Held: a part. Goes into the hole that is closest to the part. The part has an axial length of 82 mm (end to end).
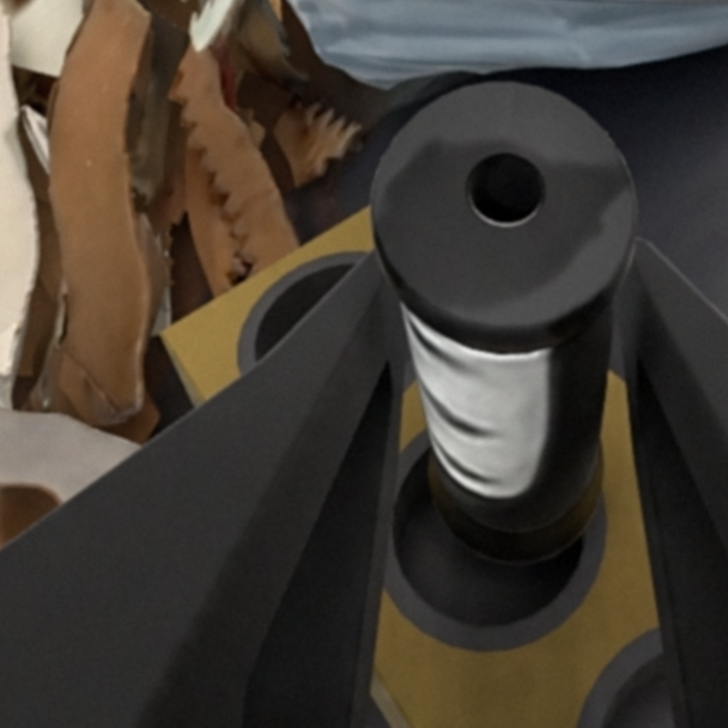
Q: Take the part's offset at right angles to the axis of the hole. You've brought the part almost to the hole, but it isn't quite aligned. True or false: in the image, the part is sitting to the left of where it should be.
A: False
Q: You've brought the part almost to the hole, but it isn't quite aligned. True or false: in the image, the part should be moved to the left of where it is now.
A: True
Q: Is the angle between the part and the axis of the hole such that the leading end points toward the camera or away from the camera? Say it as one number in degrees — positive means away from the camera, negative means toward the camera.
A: 8
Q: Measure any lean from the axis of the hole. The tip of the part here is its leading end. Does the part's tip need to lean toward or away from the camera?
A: It needs to lean toward the camera.
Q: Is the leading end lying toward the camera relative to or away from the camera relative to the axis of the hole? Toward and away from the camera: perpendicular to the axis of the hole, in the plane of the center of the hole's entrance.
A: Away
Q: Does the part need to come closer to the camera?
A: Yes.
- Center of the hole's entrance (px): (489, 514)
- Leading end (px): (516, 469)
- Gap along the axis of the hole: 2.2 mm
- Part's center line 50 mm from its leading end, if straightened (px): (512, 286)
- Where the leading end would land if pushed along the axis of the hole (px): (516, 475)
